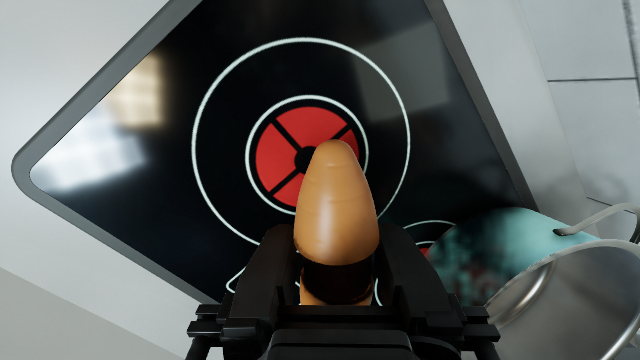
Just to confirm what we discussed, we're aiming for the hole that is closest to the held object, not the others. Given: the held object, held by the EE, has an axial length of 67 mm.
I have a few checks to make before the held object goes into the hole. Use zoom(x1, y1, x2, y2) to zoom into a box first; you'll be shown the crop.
zoom(190, 40, 510, 360)
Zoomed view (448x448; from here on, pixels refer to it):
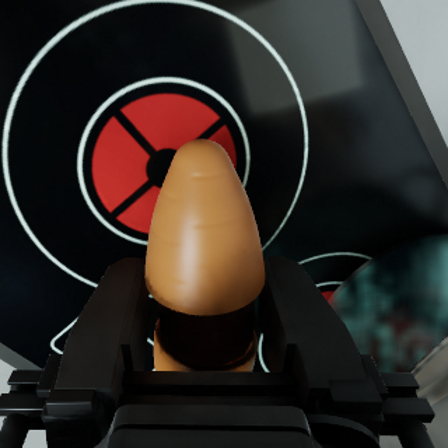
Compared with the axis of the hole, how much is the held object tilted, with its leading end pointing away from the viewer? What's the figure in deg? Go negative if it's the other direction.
4.5
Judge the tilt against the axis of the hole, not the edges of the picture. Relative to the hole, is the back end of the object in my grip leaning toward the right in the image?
No
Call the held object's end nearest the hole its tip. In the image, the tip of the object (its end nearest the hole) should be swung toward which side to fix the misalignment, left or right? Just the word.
left
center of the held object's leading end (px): [206, 329]
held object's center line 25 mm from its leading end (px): [204, 268]
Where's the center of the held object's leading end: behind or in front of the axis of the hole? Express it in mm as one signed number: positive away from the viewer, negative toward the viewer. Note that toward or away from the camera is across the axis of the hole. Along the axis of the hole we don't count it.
-5.1
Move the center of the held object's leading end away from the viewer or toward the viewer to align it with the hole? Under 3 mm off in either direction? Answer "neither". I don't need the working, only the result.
away
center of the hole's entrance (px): [206, 331]
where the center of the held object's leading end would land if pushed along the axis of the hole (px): [205, 340]
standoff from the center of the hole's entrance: 4.7 mm
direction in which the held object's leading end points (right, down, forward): [0.05, 0.93, 0.38]
